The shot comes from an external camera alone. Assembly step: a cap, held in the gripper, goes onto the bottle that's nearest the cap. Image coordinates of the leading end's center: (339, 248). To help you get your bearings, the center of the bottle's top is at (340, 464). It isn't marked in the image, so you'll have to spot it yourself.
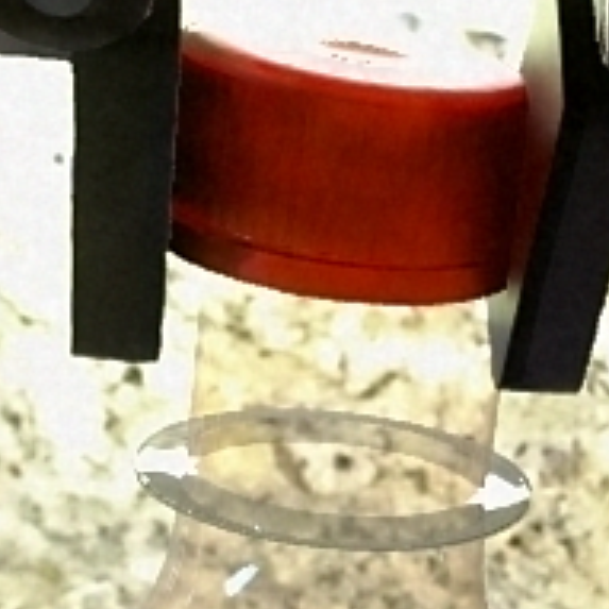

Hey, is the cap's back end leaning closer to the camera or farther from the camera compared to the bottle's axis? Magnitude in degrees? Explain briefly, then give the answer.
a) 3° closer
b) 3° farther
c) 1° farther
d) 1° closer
Leading end at (339, 248)
10 mm back along its center line: (352, 134)
If it were straight, that would be at (351, 132)
The difference has a component of 1.2 px closer to the camera
At about 2.21 px/mm, that's 1.2 / 2.21 = 0.5 mm
Its back end leans asin(0.5 / 10) = 3° that way, so its leading end points farther from the camera
Answer: a
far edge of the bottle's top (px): (345, 407)
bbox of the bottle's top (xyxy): [135, 404, 532, 532]
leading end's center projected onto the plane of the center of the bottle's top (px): (316, 461)
